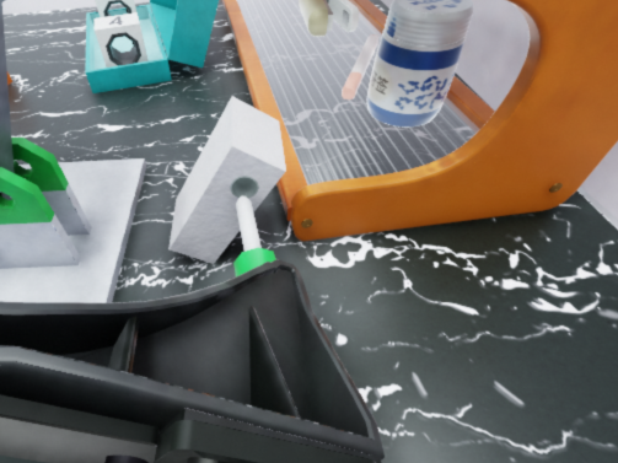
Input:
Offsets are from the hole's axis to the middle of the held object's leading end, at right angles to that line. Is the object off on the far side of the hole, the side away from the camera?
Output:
Yes

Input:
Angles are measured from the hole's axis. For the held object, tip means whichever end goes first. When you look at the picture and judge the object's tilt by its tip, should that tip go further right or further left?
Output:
The tip should go further right.

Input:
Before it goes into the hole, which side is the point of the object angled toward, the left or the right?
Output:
It's angled toward the left.

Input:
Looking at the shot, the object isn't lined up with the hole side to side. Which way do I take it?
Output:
Right
